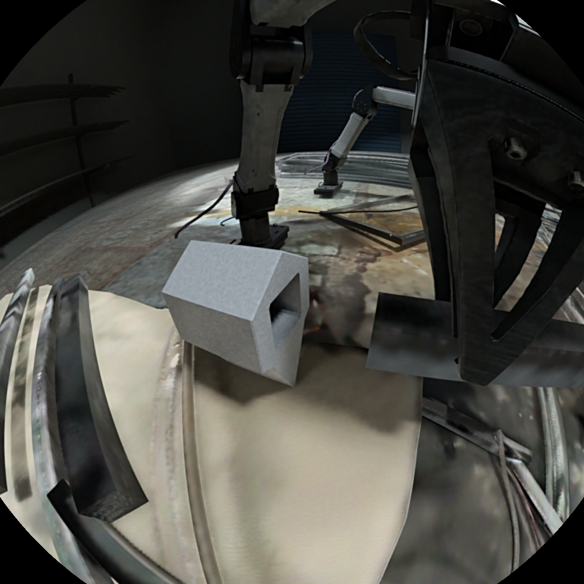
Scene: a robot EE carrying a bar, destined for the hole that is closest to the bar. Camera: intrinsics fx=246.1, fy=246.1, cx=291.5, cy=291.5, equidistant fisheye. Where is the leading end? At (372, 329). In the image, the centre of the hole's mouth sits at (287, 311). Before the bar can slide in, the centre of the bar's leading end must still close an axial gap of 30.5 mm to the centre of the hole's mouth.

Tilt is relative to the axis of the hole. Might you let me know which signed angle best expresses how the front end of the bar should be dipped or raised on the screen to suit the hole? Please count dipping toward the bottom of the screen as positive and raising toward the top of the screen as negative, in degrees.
-4°
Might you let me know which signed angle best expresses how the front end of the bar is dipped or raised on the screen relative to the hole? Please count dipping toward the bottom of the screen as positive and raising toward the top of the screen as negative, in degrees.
+4°
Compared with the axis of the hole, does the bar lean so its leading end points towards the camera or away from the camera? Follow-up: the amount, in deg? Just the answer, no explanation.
Towards, 2 degrees
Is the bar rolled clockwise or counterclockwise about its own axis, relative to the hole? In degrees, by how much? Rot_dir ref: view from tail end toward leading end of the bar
Clockwise, 1 degree
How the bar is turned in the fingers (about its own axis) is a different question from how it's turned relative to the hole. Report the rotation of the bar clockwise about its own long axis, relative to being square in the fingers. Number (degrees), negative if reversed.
-21
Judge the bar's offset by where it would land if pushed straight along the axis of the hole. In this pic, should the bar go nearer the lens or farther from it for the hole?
Nearer
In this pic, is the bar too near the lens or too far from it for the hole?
Too far
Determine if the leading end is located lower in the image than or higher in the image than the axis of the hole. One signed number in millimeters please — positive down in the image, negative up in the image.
-0.9
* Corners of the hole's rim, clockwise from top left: (299, 270), (301, 315), (275, 353), (268, 305)
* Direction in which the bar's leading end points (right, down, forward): [-0.93, -0.14, 0.35]
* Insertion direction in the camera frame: [-0.90, -0.19, 0.39]
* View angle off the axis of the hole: 67 degrees
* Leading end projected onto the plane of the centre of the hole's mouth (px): (294, 310)
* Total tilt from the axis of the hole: 4 degrees
